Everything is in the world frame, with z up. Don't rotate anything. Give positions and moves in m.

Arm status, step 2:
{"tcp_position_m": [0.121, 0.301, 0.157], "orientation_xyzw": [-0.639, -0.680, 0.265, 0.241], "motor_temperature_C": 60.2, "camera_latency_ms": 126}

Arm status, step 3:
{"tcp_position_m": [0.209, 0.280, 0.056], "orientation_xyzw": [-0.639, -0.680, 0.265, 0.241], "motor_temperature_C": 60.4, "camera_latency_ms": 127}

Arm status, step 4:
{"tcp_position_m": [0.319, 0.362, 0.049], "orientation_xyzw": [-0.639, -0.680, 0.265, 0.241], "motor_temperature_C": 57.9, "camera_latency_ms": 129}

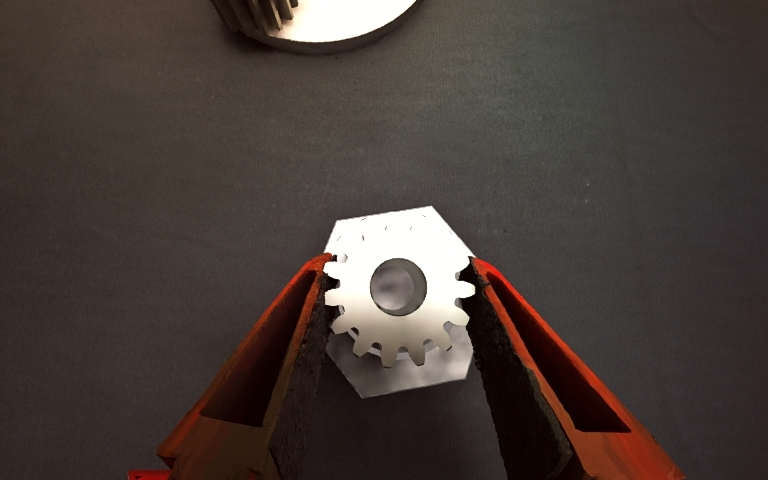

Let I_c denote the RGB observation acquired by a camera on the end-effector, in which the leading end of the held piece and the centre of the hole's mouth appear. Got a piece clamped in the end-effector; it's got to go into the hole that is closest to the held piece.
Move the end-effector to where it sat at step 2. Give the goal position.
[0.121, 0.301, 0.157]
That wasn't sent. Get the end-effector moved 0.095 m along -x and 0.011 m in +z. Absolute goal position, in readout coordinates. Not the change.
[0.224, 0.362, 0.060]
